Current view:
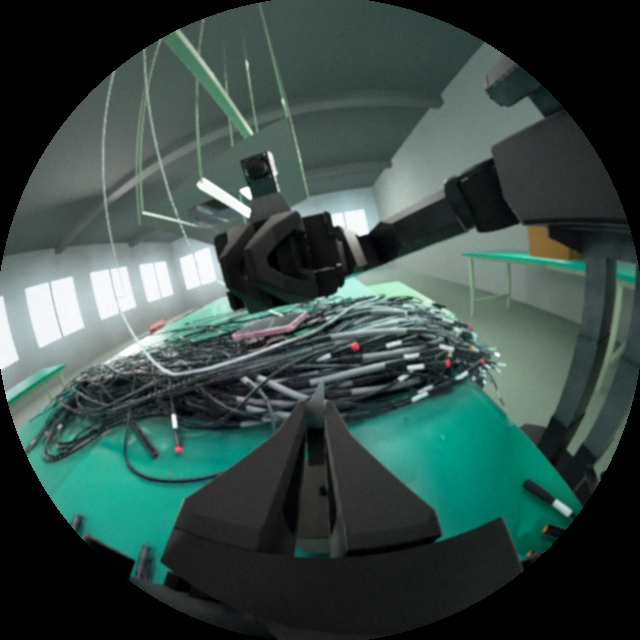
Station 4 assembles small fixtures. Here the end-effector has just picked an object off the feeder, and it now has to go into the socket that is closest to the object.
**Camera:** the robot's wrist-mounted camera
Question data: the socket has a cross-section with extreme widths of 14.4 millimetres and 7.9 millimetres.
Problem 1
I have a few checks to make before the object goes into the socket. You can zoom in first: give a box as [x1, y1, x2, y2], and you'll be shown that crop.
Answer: [260, 410, 380, 530]
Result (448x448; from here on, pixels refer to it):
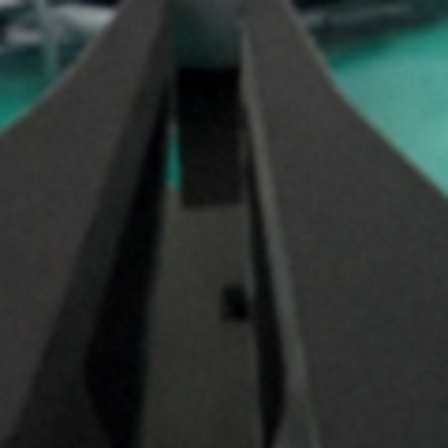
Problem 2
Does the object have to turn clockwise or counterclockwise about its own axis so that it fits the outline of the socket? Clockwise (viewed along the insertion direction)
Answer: Clockwise
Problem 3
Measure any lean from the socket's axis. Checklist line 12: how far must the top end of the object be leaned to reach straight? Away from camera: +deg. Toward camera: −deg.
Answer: 6°
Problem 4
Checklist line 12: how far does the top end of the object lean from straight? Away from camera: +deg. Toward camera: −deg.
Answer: -6°
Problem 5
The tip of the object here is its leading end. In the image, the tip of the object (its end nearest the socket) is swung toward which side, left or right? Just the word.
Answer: left
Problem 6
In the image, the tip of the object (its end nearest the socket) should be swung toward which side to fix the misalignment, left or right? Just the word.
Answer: right
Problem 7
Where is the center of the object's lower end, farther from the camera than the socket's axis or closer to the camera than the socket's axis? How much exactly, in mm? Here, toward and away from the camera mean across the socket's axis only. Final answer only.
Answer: Farther, 7 mm
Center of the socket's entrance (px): (262, 300)
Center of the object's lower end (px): (212, 201)
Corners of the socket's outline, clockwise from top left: (221, 286), (304, 277), (306, 315), (220, 323)
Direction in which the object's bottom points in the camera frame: [0.00, 0.95, 0.32]
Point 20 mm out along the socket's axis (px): (240, 241)
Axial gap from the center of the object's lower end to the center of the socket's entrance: 23 mm
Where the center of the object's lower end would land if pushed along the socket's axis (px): (240, 272)
